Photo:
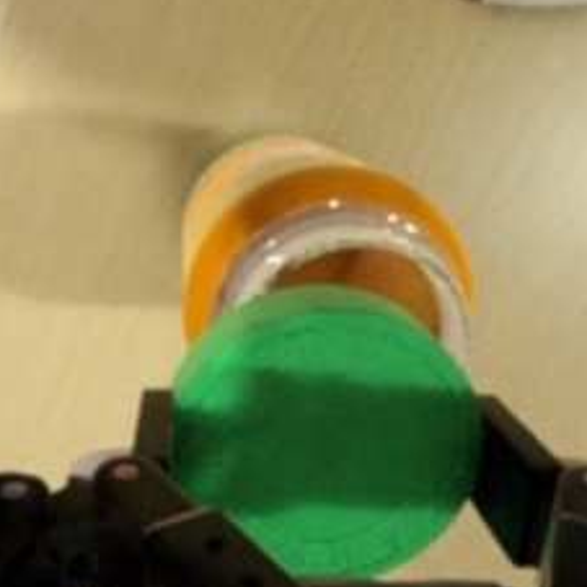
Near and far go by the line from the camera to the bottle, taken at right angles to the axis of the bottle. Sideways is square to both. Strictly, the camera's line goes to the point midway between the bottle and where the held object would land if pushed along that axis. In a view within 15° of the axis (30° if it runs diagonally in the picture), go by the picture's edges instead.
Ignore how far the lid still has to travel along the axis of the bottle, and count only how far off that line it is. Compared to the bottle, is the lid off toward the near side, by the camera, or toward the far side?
Toward the far side, 4 mm.

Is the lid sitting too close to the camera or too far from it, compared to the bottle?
Too far

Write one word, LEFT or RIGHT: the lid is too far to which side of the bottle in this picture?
LEFT

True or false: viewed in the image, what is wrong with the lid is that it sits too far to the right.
False

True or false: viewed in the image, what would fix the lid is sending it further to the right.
True
